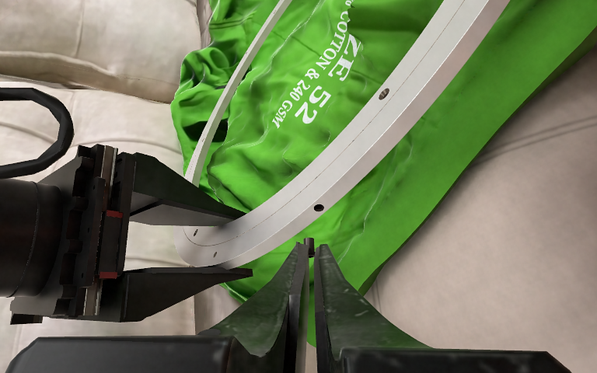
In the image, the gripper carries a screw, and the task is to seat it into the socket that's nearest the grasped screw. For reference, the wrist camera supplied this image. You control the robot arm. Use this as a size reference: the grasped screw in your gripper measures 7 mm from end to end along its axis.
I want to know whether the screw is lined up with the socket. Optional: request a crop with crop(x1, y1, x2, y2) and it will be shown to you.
crop(260, 170, 360, 270)
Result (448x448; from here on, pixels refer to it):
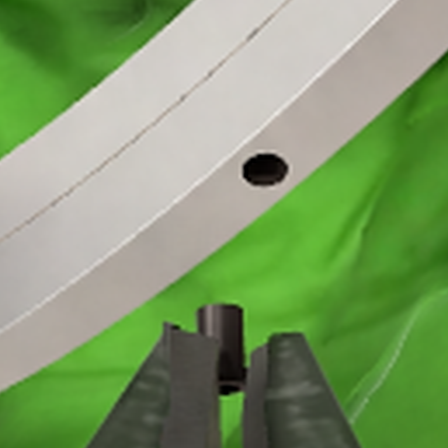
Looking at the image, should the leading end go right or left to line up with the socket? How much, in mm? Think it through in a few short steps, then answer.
Leading end at [219, 311], socket at [265, 170]
Gap along the axis ≈ 17.4 mm
Pushed straight in, it lands at [213, 171]
Its miss has a component of 51.3 px left
Scale that way ≈ 10.44 px/mm
Offset = 51.3 / 10.44 = 4.9 mm
Answer: right, 4.9 mm
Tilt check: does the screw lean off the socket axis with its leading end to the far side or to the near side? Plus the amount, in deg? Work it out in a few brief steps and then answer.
If it were straight, the screw would be seen about 49° from end-on
It's seen about 70° from end-on
Its tail end leans 70 - 49 = 21° to the far side, so its leading end points to the near side
Answer: near side, 21°
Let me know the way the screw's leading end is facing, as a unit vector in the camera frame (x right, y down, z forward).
[-0.03, -0.89, 0.46]
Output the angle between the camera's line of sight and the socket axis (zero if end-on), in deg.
44°
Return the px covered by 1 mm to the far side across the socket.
7.5
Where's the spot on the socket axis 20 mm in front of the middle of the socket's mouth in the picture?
[276, 332]
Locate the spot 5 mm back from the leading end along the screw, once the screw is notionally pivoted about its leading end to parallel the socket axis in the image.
[221, 355]
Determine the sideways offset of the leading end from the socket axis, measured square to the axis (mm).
4.9 mm
